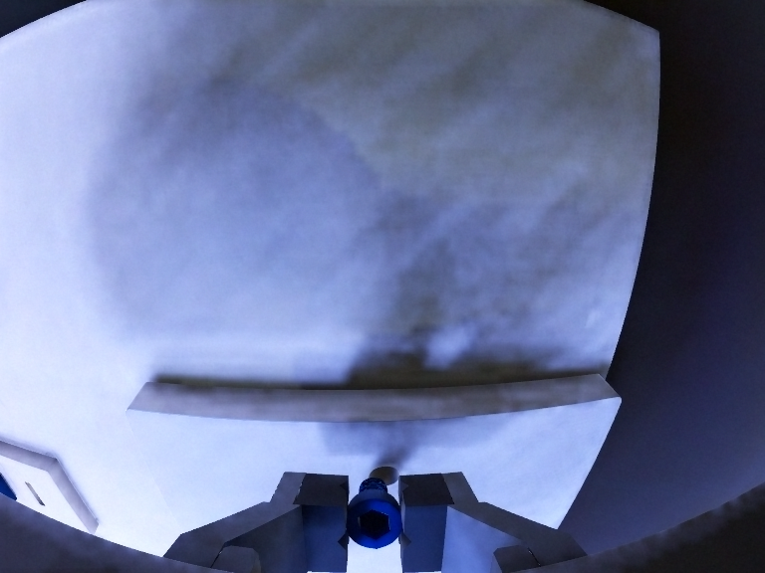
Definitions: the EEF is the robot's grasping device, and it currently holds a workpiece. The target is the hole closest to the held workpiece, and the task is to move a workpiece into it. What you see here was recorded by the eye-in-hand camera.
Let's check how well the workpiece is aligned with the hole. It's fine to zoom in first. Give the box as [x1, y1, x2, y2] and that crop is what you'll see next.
[280, 423, 430, 573]
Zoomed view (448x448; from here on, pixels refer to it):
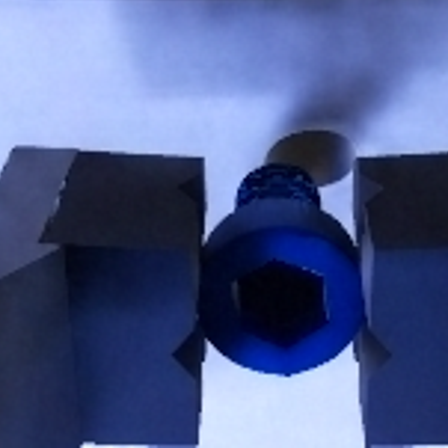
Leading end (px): (277, 199)
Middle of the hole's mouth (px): (311, 160)
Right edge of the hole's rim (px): (357, 155)
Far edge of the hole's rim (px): (314, 188)
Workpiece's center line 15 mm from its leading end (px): (279, 249)
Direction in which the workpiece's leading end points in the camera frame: [-0.03, 0.24, 0.97]
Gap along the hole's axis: 3.5 mm
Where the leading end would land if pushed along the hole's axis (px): (275, 172)
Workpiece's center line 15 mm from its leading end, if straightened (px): (289, 327)
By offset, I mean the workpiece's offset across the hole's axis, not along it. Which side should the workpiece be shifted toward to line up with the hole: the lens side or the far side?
the lens side
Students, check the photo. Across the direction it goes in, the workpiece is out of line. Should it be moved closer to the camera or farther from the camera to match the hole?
Closer
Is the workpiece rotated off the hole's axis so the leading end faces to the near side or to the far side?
Far side
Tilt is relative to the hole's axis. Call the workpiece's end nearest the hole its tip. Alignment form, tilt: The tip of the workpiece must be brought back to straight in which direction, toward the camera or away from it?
The tip must be brought back 35.1° toward the camera.
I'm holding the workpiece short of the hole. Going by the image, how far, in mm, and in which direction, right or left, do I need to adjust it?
3.7 mm, right
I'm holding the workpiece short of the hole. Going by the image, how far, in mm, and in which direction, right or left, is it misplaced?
3.7 mm, left
